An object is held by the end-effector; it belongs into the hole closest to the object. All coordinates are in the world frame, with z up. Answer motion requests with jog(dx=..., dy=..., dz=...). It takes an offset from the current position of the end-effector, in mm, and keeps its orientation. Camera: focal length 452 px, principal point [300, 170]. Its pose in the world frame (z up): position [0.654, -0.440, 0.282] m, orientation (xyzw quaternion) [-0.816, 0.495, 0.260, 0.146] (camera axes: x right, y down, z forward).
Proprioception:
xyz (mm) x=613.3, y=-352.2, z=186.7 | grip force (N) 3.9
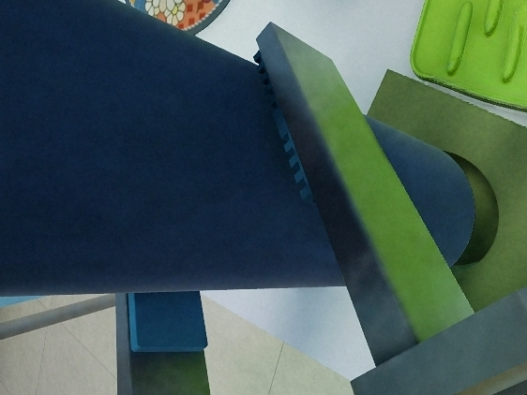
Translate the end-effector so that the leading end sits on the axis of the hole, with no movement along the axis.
jog(dx=-3.4, dy=-1.5, dz=0.0)
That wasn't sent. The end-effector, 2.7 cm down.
jog(dx=0.0, dy=0.0, dz=-27.0)
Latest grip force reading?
3.9 N
